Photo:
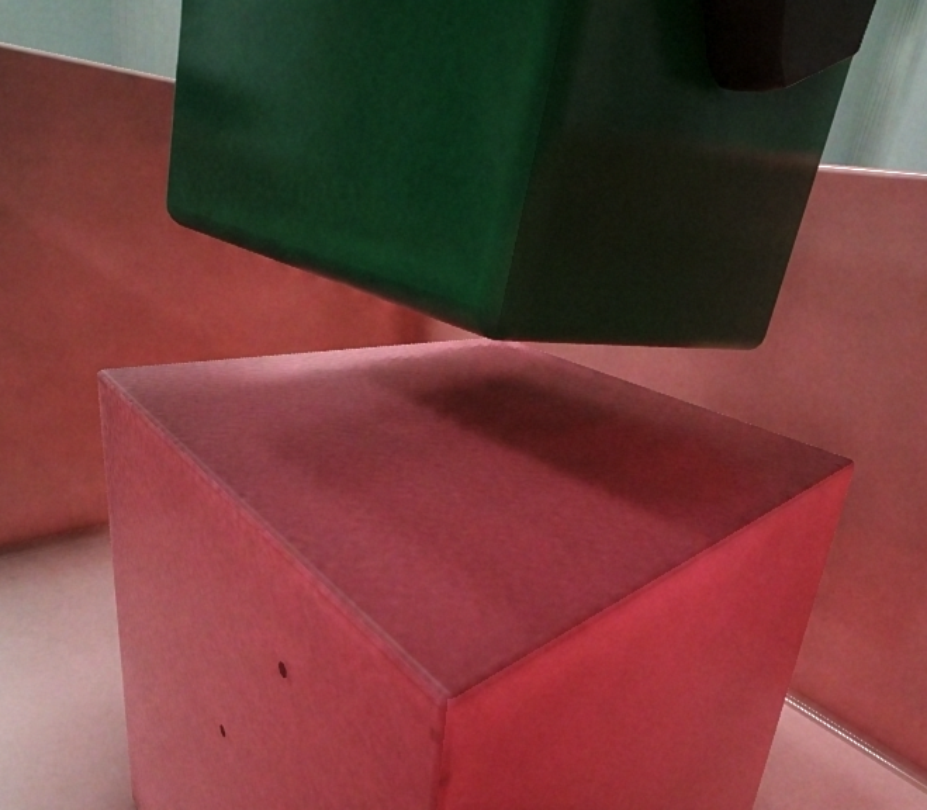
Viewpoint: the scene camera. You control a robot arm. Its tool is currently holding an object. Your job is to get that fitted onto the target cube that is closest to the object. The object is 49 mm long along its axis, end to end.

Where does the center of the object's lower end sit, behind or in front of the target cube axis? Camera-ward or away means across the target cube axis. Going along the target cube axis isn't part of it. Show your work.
Leading end at [483, 293], target cube at [489, 413]
Gap along the axis ≈ 12.1 mm
Pushed straight on, it lands at [471, 396]
Its miss has a component of 15.2 px away from the viewer
Scale that way ≈ 2.74 px/mm
Offset = 15.2 / 2.74 = 5.5 mm
Answer: behind
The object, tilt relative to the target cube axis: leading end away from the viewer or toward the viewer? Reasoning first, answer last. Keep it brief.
If it were straight, the object would be seen about 82° from end-on
It's seen about 85° from end-on
Its back end leans 85 - 82 = 3° away from the viewer, so its leading end points toward the viewer
Answer: toward
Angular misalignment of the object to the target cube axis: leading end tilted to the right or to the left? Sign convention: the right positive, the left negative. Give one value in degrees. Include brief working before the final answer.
Leading end at [483, 293]
20 mm back along its center line: [522, 104]
If it were straight, that would be at [505, 98]
The difference has a component of 16.8 px to the right
At about 9.74 px/mm, that's 16.8 / 9.74 = 1.7 mm
Its back end leans asin(1.7 / 20) = 5° that way, so its leading end points to the left
Answer: -5
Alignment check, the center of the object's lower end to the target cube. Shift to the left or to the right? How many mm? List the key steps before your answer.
Leading end at [483, 293], target cube at [489, 413]
Gap along the axis ≈ 12.1 mm
Pushed straight on, it lands at [471, 396]
Its miss has a component of 19.6 px to the left
Scale that way ≈ 8.88 px/mm
Offset = 19.6 / 8.88 = 2.2 mm
Answer: 2.2 mm right
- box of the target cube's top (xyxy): [87, 335, 860, 699]
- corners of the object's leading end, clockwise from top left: [157, 221], [479, 272], [765, 355], [493, 348]
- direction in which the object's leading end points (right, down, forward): [-0.22, 0.95, 0.23]
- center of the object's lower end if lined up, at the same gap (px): [503, 303]
